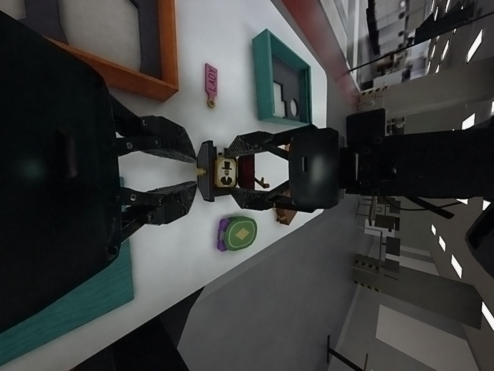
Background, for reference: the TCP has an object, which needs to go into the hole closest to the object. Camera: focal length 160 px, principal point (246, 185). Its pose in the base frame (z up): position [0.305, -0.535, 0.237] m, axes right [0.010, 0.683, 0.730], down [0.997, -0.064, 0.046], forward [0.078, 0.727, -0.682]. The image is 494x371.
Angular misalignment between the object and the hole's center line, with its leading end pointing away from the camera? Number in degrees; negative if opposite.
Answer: 4

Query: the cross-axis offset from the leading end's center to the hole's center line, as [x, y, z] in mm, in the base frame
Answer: [2.4, -0.4, 0.0]

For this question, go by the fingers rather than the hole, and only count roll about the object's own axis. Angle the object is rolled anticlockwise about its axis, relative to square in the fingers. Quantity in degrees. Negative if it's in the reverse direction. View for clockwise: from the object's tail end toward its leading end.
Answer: -6

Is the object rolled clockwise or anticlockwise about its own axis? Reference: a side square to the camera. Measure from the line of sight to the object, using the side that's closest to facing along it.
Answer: Clockwise

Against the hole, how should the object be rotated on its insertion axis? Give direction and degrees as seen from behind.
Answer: Anticlockwise 5°

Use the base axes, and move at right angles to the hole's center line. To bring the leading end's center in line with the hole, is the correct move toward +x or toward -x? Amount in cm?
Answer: +x, 0.24 cm

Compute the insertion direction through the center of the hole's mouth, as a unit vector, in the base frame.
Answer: [0.00, 0.00, -1.00]

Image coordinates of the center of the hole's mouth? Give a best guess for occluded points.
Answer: (221, 174)

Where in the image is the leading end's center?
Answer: (224, 172)

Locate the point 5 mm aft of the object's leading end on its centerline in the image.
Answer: (226, 172)

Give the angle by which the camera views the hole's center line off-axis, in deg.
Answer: 38 degrees

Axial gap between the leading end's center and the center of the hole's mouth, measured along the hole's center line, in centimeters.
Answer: Can't tell exactly at this size: roughly 0.00 to 1.80 cm. A closer look would help.

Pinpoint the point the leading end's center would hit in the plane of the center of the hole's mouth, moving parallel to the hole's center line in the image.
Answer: (221, 172)

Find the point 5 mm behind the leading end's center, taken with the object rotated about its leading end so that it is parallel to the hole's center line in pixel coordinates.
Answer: (226, 172)
